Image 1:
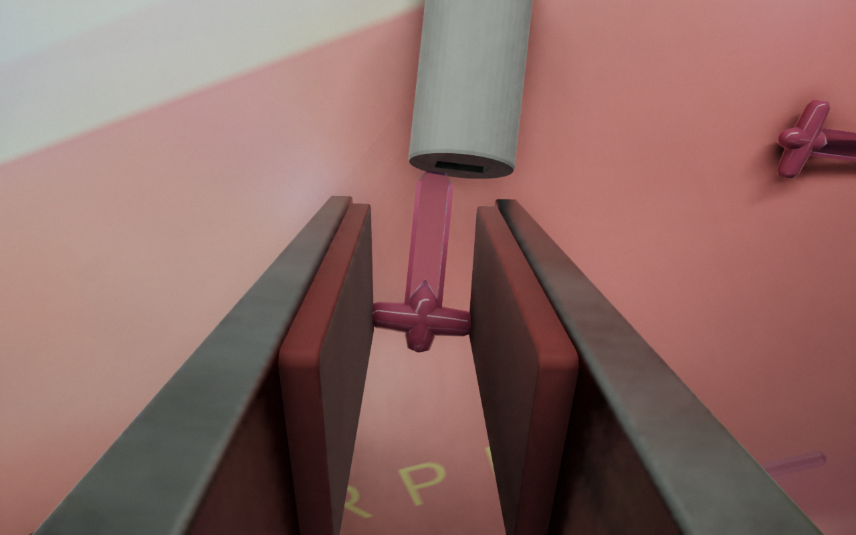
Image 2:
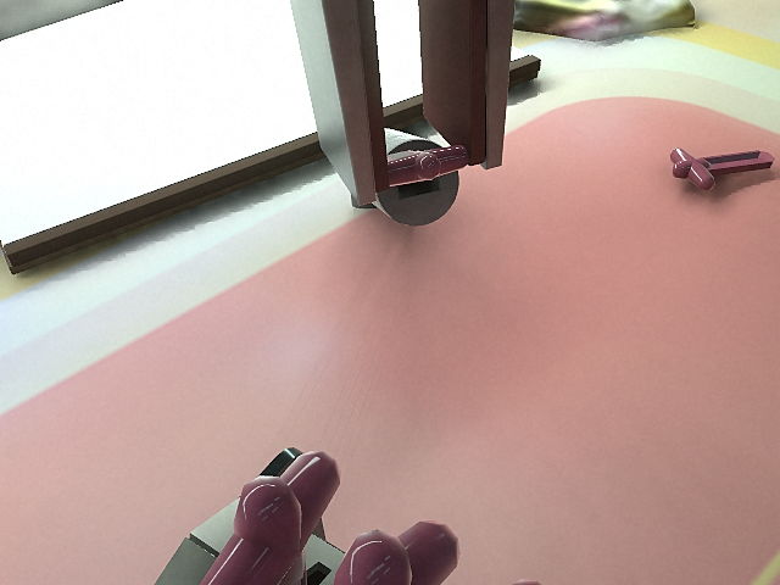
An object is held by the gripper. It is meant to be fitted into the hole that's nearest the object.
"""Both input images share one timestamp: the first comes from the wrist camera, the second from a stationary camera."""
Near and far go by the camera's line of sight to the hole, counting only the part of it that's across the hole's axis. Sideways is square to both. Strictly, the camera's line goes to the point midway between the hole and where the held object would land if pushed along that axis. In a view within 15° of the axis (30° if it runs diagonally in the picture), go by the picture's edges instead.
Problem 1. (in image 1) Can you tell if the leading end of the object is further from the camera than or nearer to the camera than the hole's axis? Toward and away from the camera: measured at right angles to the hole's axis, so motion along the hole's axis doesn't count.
nearer
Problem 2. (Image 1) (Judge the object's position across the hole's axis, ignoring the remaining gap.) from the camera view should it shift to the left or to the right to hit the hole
to the right
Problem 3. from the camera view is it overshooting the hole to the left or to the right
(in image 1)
to the left
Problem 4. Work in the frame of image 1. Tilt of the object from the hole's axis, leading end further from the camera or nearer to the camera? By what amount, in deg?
2° further
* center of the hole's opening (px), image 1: [460, 167]
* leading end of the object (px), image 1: [436, 172]
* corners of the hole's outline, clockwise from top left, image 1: [437, 161], [488, 167], [482, 172], [435, 167]
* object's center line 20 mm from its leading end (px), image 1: [424, 287]
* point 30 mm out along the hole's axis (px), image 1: [444, 323]
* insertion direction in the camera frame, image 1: [0.11, -0.99, 0.00]
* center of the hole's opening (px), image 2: [418, 183]
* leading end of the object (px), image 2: [394, 158]
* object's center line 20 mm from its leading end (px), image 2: [417, 163]
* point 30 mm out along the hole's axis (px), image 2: [456, 203]
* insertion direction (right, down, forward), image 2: [-0.22, -0.26, 0.94]
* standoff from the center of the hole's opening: 3.2 mm
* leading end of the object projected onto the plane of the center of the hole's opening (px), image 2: [391, 156]
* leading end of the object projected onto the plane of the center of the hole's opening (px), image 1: [437, 154]
